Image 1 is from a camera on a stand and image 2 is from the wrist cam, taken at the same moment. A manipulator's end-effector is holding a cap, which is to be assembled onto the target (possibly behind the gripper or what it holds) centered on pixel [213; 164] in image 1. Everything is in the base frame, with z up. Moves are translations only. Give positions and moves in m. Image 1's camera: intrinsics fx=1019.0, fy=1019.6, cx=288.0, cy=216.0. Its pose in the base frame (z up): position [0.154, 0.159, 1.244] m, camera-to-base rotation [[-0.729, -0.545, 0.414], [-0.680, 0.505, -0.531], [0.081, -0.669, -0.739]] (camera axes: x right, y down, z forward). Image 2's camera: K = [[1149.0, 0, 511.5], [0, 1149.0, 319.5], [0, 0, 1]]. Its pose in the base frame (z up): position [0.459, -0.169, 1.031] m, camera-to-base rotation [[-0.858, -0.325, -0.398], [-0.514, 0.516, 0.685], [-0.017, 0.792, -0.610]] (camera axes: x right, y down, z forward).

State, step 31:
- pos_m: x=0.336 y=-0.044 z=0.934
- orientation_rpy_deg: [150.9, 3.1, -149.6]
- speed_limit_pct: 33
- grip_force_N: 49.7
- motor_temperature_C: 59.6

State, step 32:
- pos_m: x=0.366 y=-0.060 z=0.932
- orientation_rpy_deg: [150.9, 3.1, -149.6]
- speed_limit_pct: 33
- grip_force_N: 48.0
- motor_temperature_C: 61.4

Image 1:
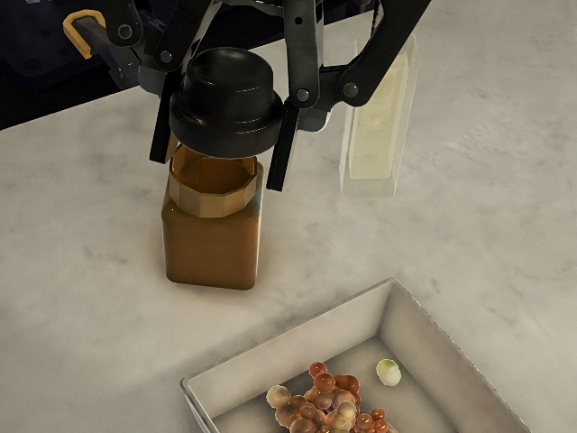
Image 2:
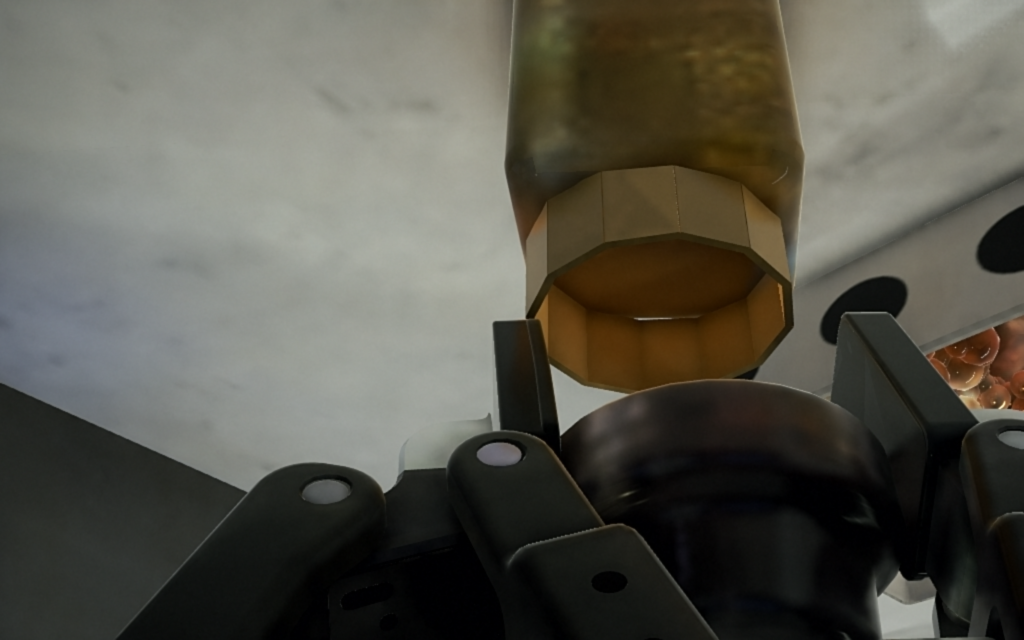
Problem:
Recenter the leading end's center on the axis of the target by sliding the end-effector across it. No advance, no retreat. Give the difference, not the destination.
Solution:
x=0.006 y=0.000 z=0.000

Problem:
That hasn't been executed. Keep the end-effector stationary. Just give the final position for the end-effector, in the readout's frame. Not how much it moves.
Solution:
x=0.366 y=-0.060 z=0.932

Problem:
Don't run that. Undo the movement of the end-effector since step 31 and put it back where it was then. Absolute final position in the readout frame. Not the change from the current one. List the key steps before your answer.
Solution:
Now at x=0.366 y=-0.060 z=0.932
Move by x=-0.030 y=0.016 z=0.002
x: 0.366 - 0.030 = 0.336
y: -0.060 + 0.016 = -0.044
z: 0.932 + 0.002 = 0.934
=> x=0.336 y=-0.044 z=0.934
